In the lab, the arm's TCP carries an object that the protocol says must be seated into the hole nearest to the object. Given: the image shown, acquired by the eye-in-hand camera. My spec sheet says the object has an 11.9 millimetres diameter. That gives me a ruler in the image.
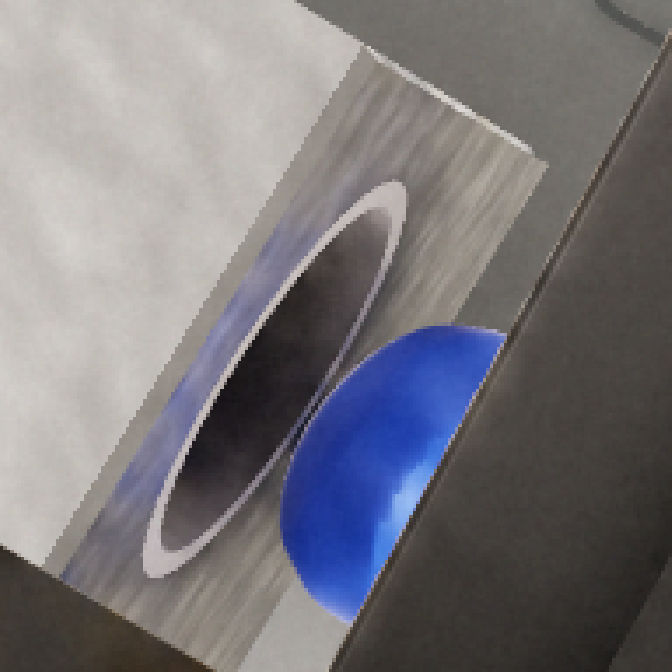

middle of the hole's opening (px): (278, 379)
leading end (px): (375, 438)
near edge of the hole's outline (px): (241, 356)
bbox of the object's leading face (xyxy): [259, 305, 485, 569]
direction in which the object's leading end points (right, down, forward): [-0.76, -0.51, 0.41]
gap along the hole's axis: 3 mm
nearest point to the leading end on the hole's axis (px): (343, 420)
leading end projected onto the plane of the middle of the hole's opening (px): (312, 400)

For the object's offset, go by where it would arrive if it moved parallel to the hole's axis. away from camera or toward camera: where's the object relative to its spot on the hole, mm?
away from camera, 7 mm

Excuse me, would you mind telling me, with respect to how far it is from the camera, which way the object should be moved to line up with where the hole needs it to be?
Nearer the camera

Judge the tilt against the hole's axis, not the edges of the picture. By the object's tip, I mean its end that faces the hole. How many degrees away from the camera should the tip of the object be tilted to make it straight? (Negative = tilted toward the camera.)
-20°

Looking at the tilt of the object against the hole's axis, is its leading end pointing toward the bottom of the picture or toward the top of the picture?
up

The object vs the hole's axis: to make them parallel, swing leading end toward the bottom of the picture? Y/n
yes
